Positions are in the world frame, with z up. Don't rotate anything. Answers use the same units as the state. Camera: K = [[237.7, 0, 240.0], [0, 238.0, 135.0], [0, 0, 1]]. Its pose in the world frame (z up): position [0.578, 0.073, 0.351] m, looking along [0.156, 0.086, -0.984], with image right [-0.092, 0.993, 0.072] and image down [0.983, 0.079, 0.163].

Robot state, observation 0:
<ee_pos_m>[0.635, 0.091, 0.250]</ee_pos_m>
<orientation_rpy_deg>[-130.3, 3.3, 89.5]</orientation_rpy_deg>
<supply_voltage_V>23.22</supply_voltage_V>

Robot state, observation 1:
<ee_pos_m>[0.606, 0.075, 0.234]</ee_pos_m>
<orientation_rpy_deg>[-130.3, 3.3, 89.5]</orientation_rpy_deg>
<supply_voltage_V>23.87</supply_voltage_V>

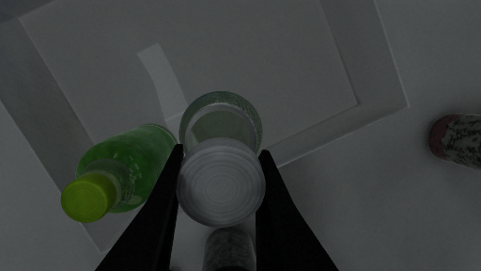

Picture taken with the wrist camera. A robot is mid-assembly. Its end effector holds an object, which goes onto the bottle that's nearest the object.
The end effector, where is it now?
[0.606, 0.075, 0.234]
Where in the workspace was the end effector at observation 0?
[0.635, 0.091, 0.250]
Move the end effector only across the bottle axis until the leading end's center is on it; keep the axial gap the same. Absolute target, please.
[0.592, 0.074, 0.234]
